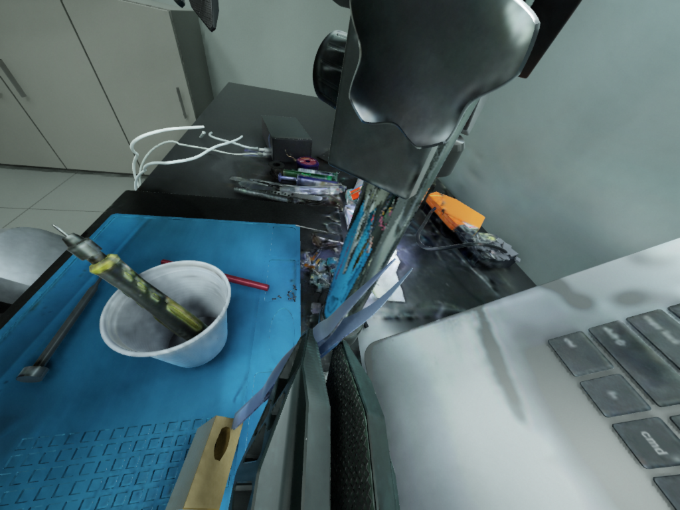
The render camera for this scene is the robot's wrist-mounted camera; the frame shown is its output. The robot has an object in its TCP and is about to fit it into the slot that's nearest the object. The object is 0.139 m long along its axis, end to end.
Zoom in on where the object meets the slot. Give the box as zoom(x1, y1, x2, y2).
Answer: zoom(180, 370, 290, 480)
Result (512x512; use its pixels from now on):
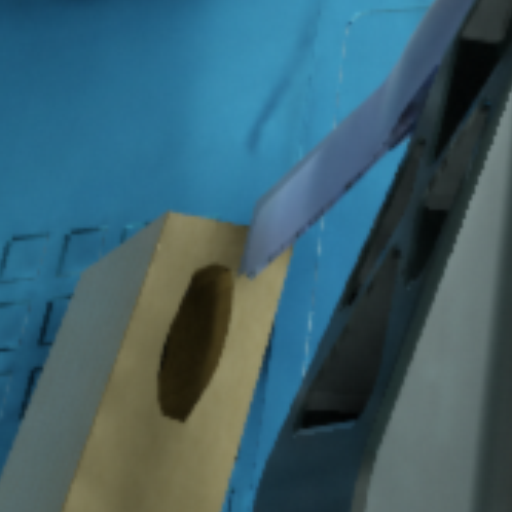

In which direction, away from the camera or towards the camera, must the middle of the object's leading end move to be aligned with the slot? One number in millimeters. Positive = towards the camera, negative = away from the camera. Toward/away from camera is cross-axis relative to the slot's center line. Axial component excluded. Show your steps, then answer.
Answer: Leading end at [251, 239], slot at [196, 338]
Gap along the axis ≈ 1.7 mm
Pushed straight in, it lands at [246, 242]
Its miss has a component of 71.3 px away from the camera
Scale that way ≈ 9.71 px/mm
Offset = 71.3 / 9.71 = 7.3 mm
=> 7.3

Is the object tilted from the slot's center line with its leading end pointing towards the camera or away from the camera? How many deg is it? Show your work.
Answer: Leading end at [251, 239]
30 mm back along its center line: [351, 148]
If it were straight, that would be at [352, 179]
The difference has a component of 8.4 px away from the camera
At about 9.52 px/mm, that's 8.4 / 9.52 = 0.9 mm
Its back end leans asin(0.9 / 30) = 2° that way, so its leading end points towards the camera
=> 2° towards

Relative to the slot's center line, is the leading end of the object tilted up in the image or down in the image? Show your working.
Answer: Leading end at [251, 239]
30 mm back along its center line: [351, 148]
If it were straight, that would be at [352, 179]
The difference has a component of 28.3 px up in the image
At about 10.02 px/mm, that's 28.3 / 10.02 = 2.8 mm
Its back end leans asin(2.8 / 30) = 5° that way, so its leading end points down in the image
=> down
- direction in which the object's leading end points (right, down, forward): [-0.59, 0.67, 0.45]
